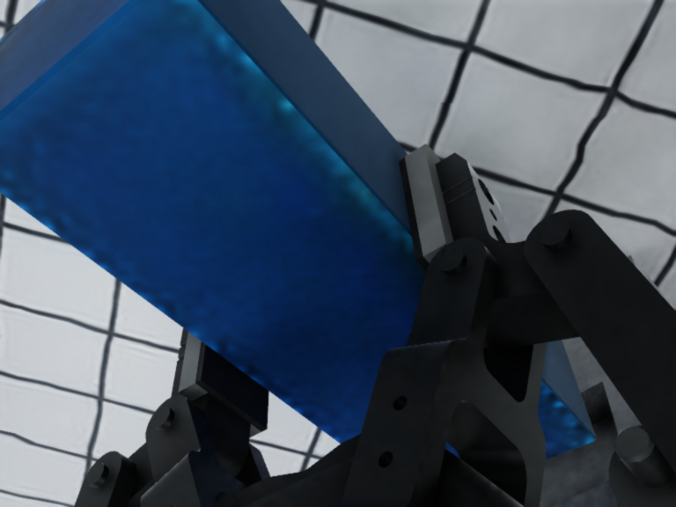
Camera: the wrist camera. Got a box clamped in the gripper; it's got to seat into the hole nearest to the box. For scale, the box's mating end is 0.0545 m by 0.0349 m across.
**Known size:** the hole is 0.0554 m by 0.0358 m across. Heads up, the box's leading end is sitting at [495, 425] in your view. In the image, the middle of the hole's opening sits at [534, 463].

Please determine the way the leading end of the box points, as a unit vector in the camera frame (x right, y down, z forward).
[0.59, 0.57, 0.57]
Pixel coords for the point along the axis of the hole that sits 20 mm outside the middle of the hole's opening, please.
[494, 425]
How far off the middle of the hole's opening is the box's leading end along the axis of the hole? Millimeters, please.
20.0 mm
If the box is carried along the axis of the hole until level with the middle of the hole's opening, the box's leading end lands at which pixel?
[534, 463]
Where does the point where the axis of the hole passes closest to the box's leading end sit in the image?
[494, 425]
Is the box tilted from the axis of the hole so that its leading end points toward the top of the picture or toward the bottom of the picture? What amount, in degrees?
0 degrees
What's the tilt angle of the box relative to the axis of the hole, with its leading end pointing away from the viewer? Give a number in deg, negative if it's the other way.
15
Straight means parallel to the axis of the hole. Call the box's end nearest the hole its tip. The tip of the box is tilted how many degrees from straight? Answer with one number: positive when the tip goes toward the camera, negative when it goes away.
-15°
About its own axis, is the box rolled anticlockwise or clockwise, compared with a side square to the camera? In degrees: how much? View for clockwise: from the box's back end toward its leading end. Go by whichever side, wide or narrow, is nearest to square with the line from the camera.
Clockwise, 29 degrees
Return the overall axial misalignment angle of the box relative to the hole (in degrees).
15 degrees
